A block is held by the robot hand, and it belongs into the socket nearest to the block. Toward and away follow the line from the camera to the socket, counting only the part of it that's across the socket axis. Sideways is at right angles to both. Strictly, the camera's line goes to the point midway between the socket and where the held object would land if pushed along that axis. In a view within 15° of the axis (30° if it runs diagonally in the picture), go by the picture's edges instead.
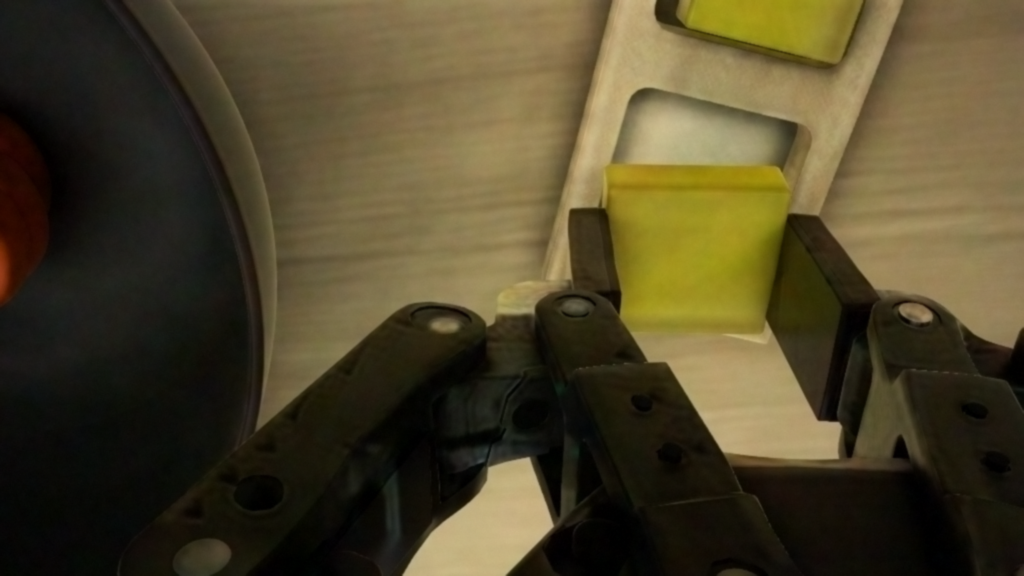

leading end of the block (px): (682, 236)
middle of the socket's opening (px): (696, 193)
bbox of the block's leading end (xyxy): [594, 161, 780, 304]
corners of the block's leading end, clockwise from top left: (604, 161), (780, 164), (753, 304), (594, 302)
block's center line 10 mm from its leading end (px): (689, 264)
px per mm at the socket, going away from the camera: 4.4
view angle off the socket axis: 20 deg
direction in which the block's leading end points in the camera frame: [0.02, -0.56, 0.83]
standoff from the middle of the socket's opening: 20 mm
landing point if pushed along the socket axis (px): (671, 204)
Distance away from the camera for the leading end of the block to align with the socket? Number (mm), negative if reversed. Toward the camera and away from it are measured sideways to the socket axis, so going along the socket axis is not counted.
0
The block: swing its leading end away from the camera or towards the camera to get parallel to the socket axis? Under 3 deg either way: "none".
away
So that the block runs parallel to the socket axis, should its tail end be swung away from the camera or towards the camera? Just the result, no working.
towards
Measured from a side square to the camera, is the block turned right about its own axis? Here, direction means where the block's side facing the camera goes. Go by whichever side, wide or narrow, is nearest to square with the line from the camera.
yes
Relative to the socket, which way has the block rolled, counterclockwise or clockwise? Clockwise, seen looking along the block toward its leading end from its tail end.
counterclockwise
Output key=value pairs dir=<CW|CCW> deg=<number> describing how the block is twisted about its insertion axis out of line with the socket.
dir=CCW deg=12
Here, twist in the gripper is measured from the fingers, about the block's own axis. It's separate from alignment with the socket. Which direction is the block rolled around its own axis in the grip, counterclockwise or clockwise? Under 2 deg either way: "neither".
neither
